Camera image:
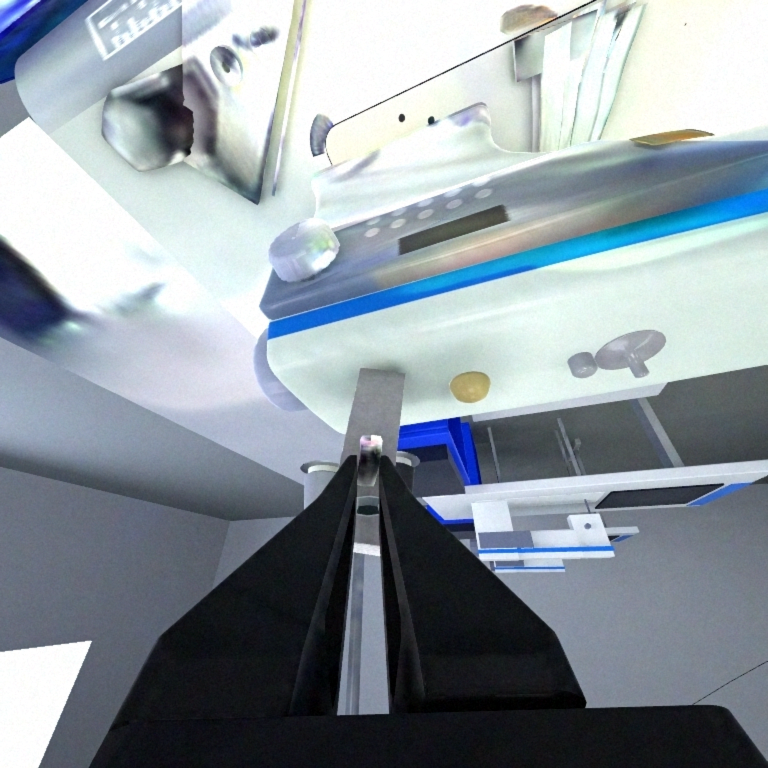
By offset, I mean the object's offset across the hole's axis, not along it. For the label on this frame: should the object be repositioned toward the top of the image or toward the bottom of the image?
Bottom
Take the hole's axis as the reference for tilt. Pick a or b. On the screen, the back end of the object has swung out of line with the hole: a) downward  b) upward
b
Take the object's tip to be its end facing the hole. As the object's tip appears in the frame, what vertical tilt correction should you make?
Tip tilted up
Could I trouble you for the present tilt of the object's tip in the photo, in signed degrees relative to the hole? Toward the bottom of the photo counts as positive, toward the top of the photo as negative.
+14.2°
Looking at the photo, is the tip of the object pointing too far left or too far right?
It's pointing too far left.
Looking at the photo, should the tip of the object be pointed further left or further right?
It should be pointed further right.
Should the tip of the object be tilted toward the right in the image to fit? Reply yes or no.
yes
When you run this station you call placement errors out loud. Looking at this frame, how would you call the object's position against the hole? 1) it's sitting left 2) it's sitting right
1
